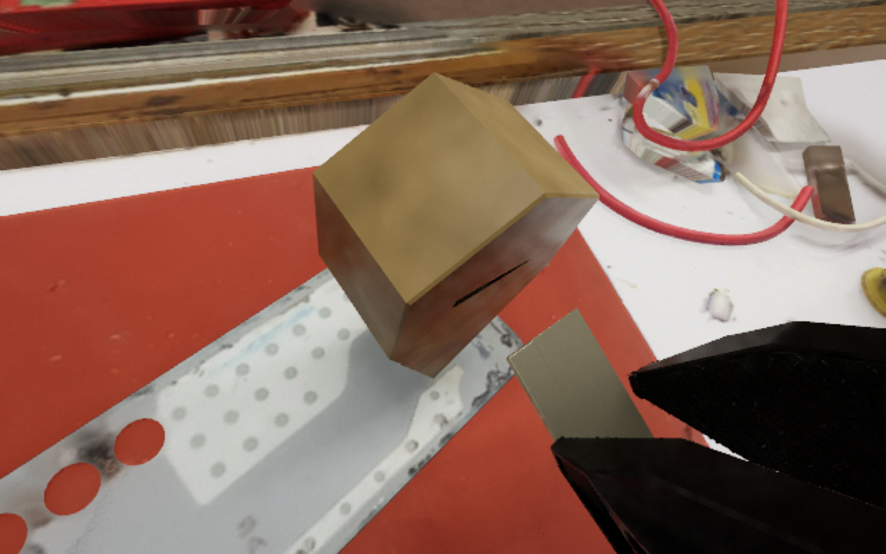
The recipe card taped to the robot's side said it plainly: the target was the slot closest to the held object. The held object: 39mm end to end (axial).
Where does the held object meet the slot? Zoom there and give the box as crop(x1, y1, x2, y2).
crop(380, 180, 730, 530)
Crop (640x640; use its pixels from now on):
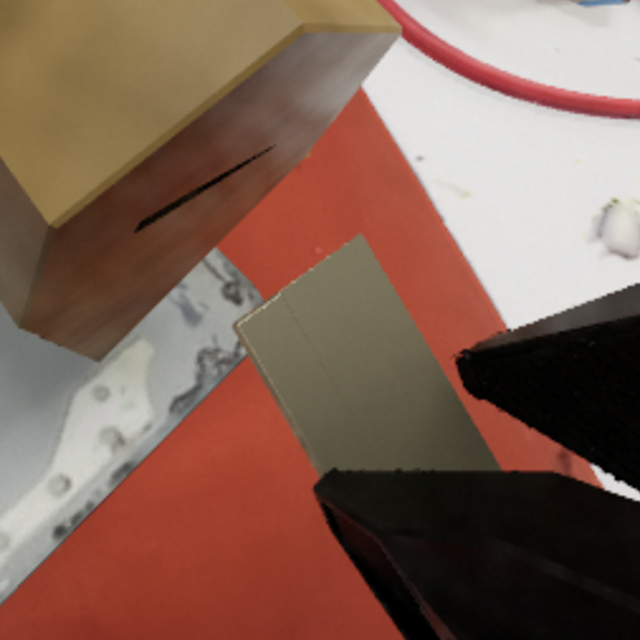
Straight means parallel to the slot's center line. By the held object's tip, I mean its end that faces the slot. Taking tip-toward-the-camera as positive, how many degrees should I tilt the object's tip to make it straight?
-14 degrees
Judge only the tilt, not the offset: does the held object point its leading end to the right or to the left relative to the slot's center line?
Right
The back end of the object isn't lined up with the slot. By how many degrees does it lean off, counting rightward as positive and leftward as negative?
-9°
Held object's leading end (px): (299,276)
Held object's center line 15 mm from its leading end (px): (373,401)
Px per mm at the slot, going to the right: 9.0
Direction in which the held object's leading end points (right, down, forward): [-0.50, -0.86, 0.04]
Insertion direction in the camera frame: [-0.58, -0.76, 0.30]
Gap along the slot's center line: 14.0 mm
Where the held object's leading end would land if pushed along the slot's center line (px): (217,175)
